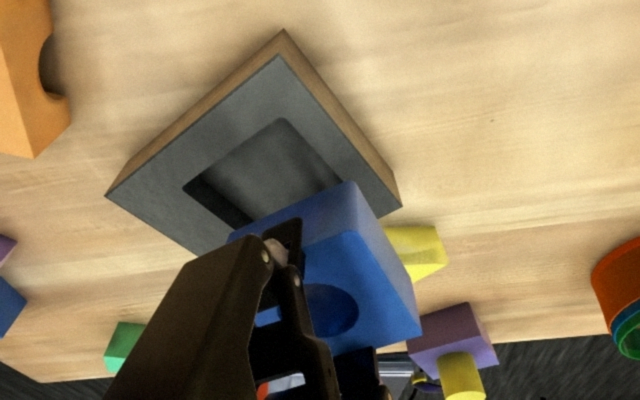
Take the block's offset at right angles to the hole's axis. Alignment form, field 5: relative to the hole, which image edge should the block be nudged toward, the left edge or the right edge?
Left edge
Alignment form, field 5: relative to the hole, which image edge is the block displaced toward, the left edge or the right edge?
Right edge
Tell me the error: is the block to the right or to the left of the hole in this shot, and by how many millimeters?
To the right, 28.5 millimeters
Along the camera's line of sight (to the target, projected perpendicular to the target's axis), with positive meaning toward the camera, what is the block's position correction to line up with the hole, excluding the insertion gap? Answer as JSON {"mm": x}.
{"mm": 11.2}
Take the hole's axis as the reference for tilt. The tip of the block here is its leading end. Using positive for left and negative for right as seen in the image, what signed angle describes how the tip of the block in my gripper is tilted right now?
-4°
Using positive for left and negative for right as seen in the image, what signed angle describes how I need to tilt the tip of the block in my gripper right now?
4°
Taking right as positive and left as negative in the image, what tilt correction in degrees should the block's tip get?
-4°
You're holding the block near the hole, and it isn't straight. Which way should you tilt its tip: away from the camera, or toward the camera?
toward
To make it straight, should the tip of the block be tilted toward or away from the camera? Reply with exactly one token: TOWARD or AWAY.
TOWARD
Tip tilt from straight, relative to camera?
8° away from the camera.
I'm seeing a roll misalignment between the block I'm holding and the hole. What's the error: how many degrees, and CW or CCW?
7° CW
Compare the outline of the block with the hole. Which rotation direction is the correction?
Counterclockwise
